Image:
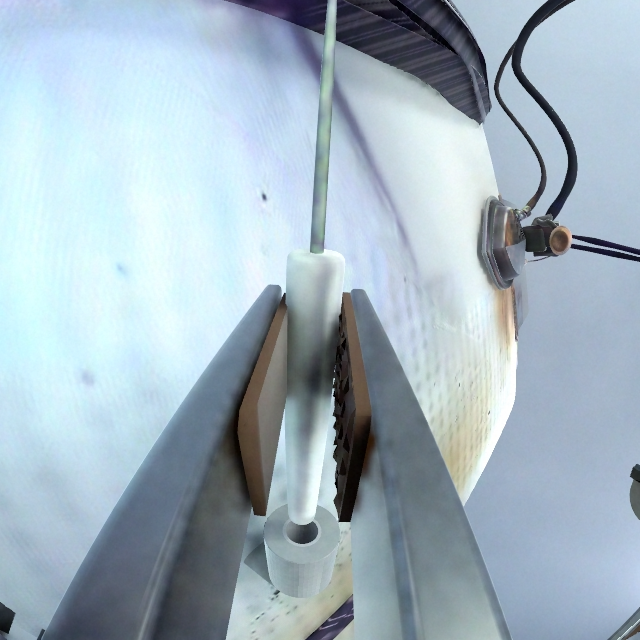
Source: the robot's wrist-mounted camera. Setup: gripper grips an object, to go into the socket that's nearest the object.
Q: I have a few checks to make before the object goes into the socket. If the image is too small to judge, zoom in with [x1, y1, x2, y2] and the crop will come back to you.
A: [220, 410, 370, 560]
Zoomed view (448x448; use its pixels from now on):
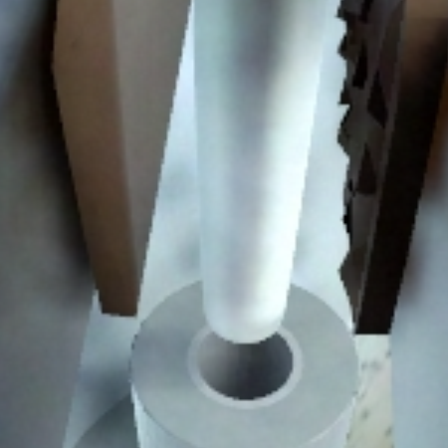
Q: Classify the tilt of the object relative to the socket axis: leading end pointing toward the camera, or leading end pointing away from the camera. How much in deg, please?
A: away, 1 deg
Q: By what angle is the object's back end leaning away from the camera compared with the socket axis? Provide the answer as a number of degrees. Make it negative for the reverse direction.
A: -1
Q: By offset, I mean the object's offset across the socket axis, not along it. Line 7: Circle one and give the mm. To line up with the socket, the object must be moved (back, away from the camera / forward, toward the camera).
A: Back, away from the camera, 2 mm
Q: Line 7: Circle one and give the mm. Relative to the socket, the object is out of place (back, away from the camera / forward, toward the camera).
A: Forward, toward the camera, 2 mm
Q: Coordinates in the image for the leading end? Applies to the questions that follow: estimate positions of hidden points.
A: (243, 315)
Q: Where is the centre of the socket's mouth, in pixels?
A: (245, 360)
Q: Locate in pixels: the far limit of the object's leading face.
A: (245, 284)
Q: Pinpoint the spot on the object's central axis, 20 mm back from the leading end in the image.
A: (248, 223)
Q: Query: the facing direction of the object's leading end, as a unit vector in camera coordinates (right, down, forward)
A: [-0.06, 0.91, 0.40]
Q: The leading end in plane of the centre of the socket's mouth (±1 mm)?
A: no
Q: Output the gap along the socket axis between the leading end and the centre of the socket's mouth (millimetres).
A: 15 mm
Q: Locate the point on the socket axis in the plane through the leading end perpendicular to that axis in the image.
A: (247, 301)
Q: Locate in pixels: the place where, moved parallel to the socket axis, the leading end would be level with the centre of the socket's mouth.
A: (241, 373)
